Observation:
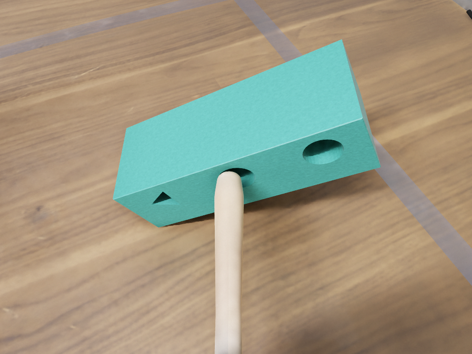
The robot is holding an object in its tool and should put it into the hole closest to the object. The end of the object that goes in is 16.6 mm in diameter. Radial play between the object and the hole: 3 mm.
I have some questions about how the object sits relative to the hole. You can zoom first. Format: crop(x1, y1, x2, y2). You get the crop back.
crop(120, 100, 280, 260)
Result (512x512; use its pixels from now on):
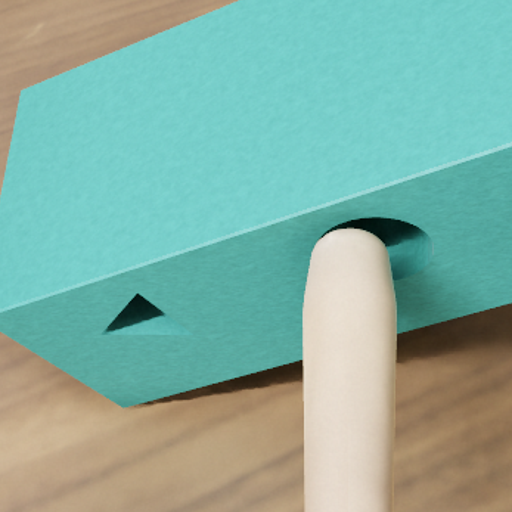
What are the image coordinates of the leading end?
(350, 244)
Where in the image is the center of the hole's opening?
(374, 251)
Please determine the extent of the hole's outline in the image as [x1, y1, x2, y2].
[315, 217, 434, 282]
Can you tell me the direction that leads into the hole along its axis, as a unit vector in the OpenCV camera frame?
[-0.01, -0.83, 0.55]
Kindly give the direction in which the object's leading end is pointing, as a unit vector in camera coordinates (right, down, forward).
[-0.01, -0.80, 0.60]
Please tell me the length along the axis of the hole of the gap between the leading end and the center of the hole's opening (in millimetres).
1.9
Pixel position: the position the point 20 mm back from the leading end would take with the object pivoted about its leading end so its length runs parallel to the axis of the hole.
(350, 338)
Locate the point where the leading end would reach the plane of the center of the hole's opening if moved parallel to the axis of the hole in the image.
(350, 235)
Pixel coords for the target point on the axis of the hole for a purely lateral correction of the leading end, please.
(374, 259)
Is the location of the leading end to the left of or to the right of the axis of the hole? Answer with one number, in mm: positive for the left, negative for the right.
4.6
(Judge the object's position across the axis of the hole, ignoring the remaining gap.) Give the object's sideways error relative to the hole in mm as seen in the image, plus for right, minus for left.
-4.6 mm
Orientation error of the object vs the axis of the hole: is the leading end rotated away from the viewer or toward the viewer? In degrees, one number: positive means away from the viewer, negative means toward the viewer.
3
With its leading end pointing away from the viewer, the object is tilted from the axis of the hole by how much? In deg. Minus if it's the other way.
3
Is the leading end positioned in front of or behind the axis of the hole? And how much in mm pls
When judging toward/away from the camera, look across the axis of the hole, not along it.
5.5 mm in front
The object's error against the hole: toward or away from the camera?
Toward
